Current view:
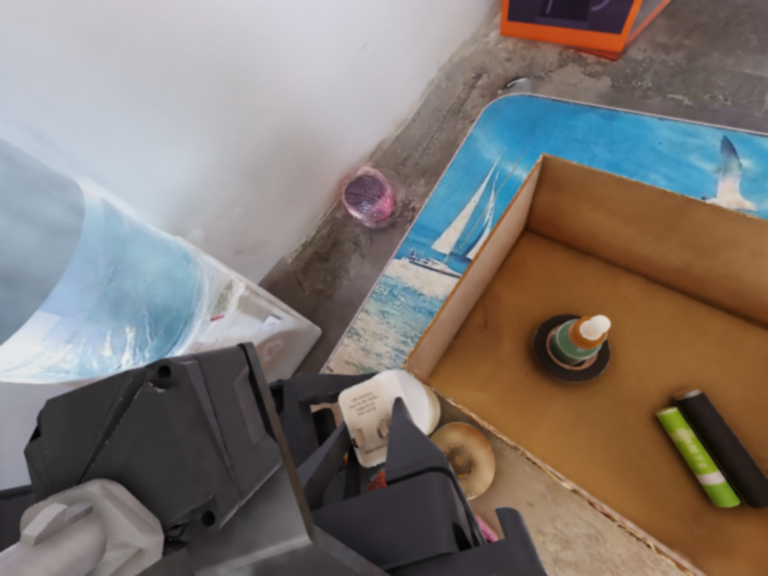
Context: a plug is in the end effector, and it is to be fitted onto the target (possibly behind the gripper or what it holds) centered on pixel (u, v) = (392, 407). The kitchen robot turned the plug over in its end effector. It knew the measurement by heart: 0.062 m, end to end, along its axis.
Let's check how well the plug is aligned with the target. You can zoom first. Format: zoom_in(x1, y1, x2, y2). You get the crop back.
zoom_in(300, 360, 460, 520)
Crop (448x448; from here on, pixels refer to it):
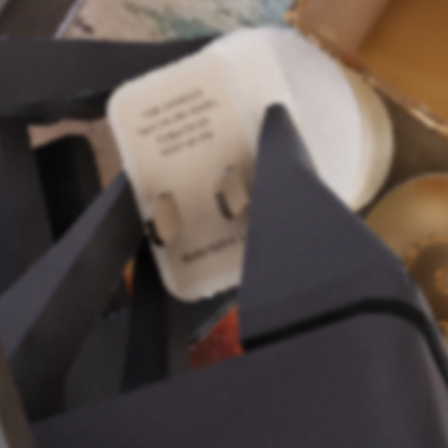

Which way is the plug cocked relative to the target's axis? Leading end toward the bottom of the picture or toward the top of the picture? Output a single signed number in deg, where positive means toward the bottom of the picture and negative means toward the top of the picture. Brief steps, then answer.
Leading end at [246, 130]
50 mm back along its center line: [195, 176]
If it were straight, that would be at [184, 122]
The difference has a component of 54.1 px toward the bottom of the picture
At about 5.96 px/mm, that's 54.1 / 5.96 = 9.1 mm
Its rear end leans asin(9.1 / 50) = 10° that way, so its leading end points toward the top of the picture
Answer: -10

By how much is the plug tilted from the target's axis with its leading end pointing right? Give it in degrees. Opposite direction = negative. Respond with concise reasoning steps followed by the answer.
Leading end at [246, 130]
50 mm back along its center line: [195, 176]
If it were straight, that would be at [184, 122]
The difference has a component of 10.2 px right
At about 5.33 px/mm, that's 10.2 / 5.33 = 1.9 mm
Its rear end leans asin(1.9 / 50) = 2° that way, so its leading end points left
Answer: -2

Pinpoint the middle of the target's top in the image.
[258, 131]

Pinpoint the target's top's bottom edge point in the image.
[259, 246]

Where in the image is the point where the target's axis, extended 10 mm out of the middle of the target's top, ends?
[249, 130]

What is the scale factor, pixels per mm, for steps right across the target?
4.0

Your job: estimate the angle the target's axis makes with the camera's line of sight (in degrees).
12°

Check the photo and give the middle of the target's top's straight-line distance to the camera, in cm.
23.6 cm

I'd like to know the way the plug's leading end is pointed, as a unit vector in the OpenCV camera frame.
[0.20, 0.19, 0.96]

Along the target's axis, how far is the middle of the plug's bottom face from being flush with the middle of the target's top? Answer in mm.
Can't tell exactly from nearly end-on: roughly 5 to 30 mm. A side view would help.

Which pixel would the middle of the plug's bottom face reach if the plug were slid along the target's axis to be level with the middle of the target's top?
[259, 132]
